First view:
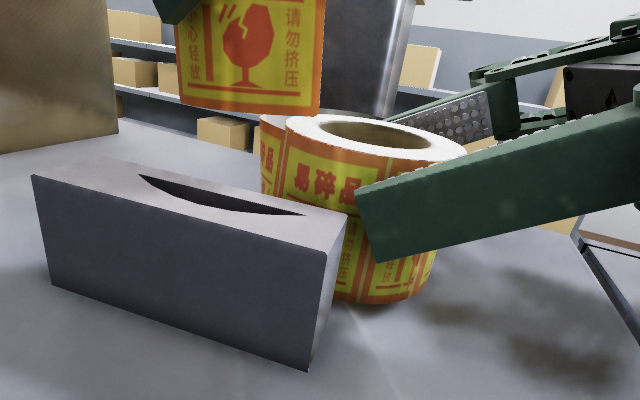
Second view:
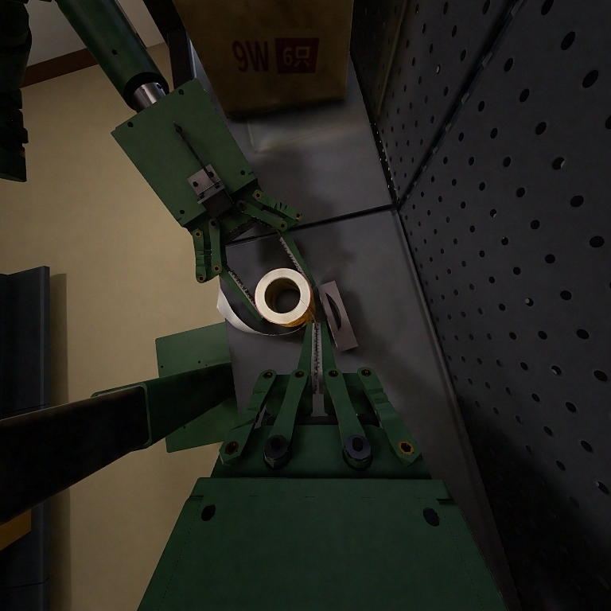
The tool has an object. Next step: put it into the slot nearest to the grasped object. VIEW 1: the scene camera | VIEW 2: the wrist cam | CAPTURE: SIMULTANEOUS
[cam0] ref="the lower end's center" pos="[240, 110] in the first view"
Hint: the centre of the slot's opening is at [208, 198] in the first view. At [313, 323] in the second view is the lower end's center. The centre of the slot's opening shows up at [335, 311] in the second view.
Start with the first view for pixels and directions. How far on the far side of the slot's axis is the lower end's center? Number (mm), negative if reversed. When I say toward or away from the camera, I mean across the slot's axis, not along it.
29.4
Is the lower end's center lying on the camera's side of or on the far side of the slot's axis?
Far side
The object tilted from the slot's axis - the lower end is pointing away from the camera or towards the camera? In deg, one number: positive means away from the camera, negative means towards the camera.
-2
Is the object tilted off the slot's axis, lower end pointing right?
Yes
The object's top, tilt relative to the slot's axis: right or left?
Left
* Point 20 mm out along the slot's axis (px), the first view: [209, 125]
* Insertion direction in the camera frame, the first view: [-0.14, 0.91, 0.38]
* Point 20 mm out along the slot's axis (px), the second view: [336, 308]
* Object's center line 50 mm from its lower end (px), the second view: [311, 323]
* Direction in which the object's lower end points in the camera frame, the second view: [0.07, 0.08, 0.99]
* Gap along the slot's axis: 19.4 mm
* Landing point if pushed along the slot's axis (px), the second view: [314, 324]
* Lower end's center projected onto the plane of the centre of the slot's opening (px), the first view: [238, 166]
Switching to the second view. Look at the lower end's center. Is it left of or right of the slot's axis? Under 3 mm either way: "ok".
Left
